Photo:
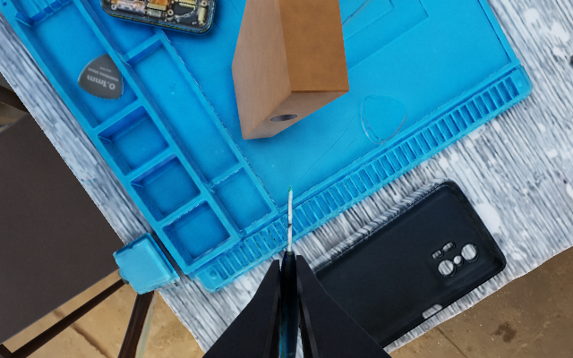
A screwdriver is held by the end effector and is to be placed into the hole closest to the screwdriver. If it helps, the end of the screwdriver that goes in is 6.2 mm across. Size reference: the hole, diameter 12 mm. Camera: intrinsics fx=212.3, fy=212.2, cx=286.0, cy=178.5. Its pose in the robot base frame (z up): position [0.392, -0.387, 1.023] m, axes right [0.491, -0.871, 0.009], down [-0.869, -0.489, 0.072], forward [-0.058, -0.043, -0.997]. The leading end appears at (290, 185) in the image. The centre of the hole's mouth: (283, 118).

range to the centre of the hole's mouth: 10.8 cm
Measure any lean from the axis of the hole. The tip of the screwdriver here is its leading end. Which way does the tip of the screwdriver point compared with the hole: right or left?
Right
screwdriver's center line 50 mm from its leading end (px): (288, 283)
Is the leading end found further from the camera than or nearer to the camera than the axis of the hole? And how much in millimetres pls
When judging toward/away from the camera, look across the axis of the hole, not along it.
Can't tell exactly from this view: somewhere between 4.0 mm nearer and 6.0 mm further. I'd look again from closer, or from another side.
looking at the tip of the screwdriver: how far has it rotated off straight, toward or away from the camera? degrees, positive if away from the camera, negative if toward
+7°
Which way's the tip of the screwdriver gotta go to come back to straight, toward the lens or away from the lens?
Toward
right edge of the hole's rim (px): (296, 116)
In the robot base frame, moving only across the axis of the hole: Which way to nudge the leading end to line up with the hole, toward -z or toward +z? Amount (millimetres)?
Hard to tell from this view: probably between 1.0 mm -z and 9.0 mm +z. A closer look or another angle would help.
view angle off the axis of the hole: 78°
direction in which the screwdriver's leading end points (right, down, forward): [0.02, -1.00, 0.04]
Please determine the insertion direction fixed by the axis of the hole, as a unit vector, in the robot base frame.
[0.79, 0.61, 0.00]
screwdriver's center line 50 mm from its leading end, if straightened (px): (303, 277)
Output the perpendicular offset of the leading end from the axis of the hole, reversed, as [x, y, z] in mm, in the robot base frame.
[0.9, -1.2, 4.1]
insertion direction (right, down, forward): [-0.14, -0.99, -0.07]
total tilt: 11°
